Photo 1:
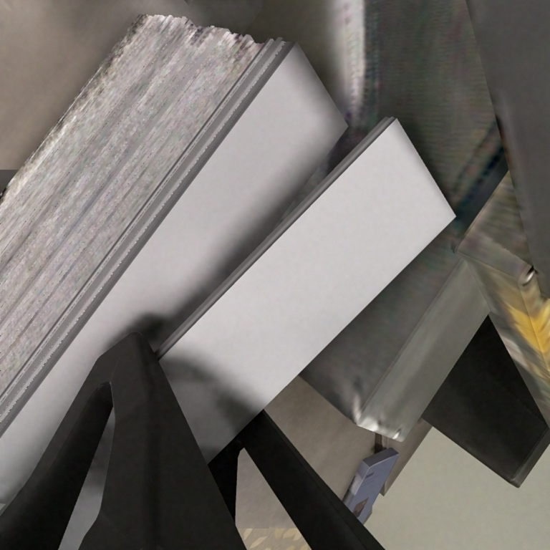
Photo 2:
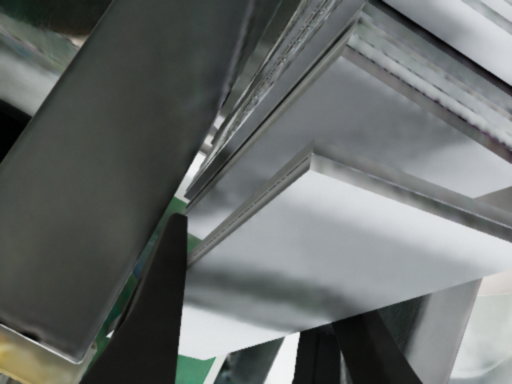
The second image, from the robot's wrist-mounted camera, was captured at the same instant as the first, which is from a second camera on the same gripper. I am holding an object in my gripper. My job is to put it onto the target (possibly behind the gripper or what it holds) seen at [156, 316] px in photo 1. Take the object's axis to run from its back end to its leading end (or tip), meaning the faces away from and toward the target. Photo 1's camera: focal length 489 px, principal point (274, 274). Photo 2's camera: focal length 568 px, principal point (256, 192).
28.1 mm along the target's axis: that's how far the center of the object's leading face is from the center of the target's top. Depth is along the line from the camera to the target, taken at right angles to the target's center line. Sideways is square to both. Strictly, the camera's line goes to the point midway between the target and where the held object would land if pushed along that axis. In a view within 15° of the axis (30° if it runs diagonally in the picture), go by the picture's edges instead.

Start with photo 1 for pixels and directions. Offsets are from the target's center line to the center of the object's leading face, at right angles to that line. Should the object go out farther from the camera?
No
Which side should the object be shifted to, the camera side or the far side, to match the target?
The camera side, 3 mm.
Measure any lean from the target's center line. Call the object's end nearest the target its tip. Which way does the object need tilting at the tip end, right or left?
Left
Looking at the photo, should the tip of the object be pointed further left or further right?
It should be pointed further left.
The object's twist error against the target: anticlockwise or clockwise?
The twist error is clockwise.
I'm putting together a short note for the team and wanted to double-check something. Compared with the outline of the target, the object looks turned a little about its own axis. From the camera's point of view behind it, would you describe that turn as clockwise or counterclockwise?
Clockwise
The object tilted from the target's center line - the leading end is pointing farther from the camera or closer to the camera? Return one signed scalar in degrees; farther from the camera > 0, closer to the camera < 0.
11
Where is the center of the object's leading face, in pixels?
(209, 378)
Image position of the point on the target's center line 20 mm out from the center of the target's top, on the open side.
(191, 352)
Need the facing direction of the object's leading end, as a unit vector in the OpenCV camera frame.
[-0.40, -0.45, 0.80]
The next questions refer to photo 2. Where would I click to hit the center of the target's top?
(287, 206)
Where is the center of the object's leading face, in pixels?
(232, 297)
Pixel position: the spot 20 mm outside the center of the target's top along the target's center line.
(254, 274)
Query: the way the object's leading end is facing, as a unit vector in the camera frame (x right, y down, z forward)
[0.17, -0.89, 0.43]
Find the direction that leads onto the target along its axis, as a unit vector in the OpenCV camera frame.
[0.43, -0.84, 0.33]
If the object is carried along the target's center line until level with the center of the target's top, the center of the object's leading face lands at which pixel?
(281, 199)
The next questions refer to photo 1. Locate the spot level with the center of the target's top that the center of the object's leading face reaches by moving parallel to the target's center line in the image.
(158, 325)
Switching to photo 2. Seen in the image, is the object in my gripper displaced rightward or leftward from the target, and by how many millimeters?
Leftward, 2 mm
